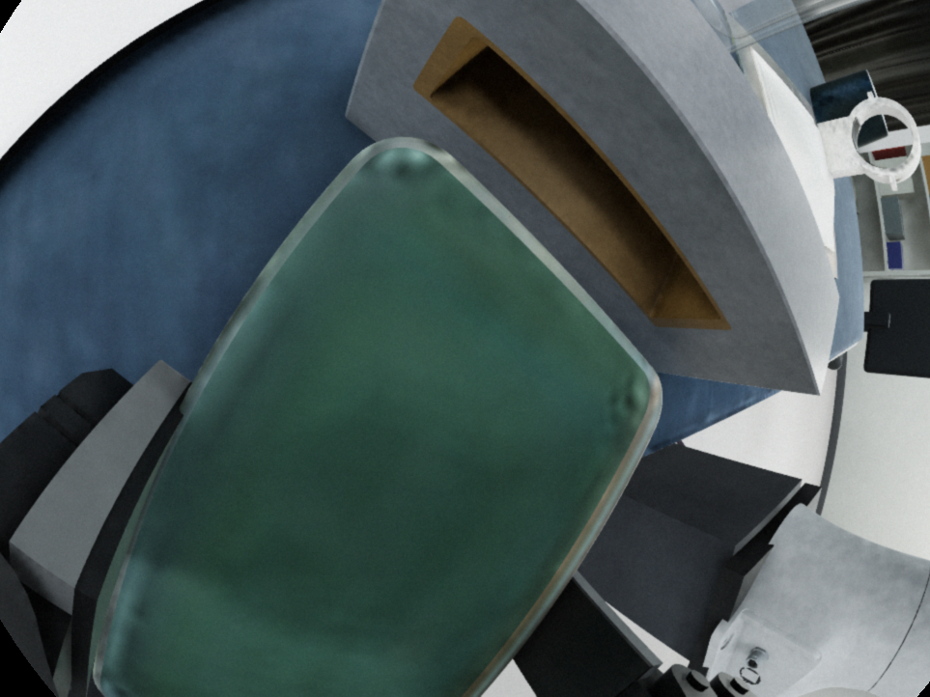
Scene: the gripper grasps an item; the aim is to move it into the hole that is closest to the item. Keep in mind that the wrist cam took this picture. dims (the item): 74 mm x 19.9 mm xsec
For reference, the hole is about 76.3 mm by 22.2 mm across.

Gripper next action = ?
Twist the item 5° anticlockwise, as seen from its rear end. Then slide it straight in.
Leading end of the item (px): [542, 284]
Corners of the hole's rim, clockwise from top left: [474, 34], [722, 319], [651, 317], [428, 97]
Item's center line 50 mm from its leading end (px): [389, 532]
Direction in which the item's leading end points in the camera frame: [0.51, -0.82, 0.24]
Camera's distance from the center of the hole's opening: 8.0 cm
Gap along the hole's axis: 20 mm
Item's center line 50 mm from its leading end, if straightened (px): [385, 528]
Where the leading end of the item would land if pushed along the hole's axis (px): [590, 205]
